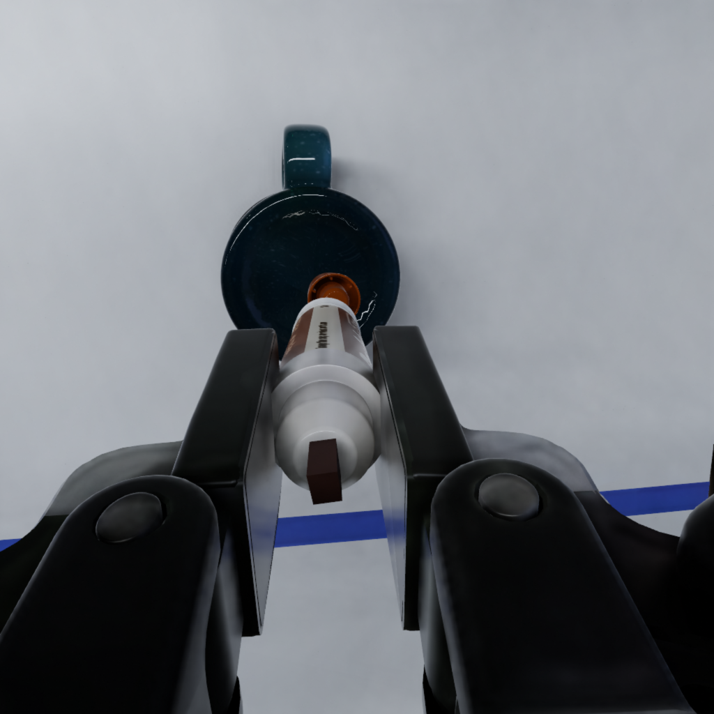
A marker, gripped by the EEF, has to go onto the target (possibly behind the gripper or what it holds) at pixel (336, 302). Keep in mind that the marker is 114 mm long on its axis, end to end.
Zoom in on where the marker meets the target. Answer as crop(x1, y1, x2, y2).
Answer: crop(280, 280, 390, 390)
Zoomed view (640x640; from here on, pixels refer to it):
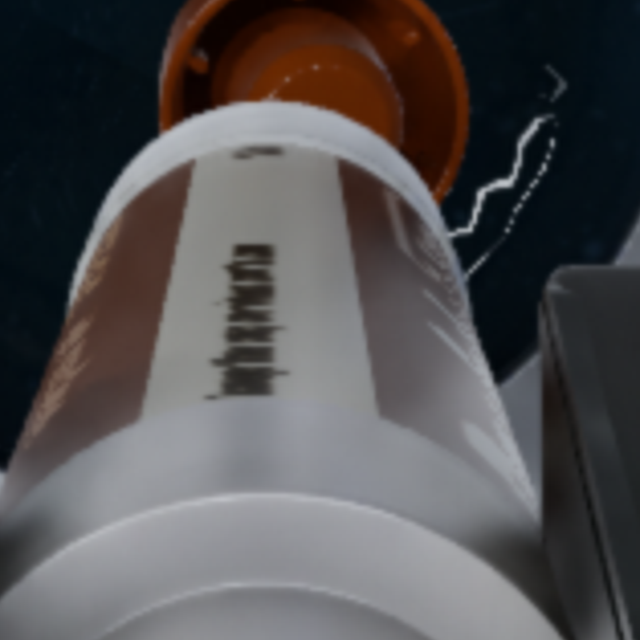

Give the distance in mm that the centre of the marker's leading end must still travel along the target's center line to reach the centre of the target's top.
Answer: Can't tell exactly when looking along the axis: probably 23 to 44 mm. A look from the side would help.

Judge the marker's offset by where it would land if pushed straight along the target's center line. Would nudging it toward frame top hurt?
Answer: No

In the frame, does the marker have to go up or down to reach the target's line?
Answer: It has to go up in the frame.

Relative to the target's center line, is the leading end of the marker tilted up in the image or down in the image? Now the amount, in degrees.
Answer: down, 1.5 degrees

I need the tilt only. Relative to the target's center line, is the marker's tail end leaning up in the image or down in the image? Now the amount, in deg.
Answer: up, 1.5 degrees

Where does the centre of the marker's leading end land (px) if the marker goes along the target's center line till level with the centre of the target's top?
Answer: (224, 205)

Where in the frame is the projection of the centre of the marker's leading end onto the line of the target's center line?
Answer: (388, 194)

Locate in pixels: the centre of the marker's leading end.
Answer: (270, 284)

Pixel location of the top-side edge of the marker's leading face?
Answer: (268, 100)

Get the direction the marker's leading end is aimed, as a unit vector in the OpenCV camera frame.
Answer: [-0.05, -0.19, 0.98]

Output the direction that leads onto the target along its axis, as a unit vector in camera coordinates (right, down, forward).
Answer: [-0.15, -0.21, 0.97]

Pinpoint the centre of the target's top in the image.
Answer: (326, 127)
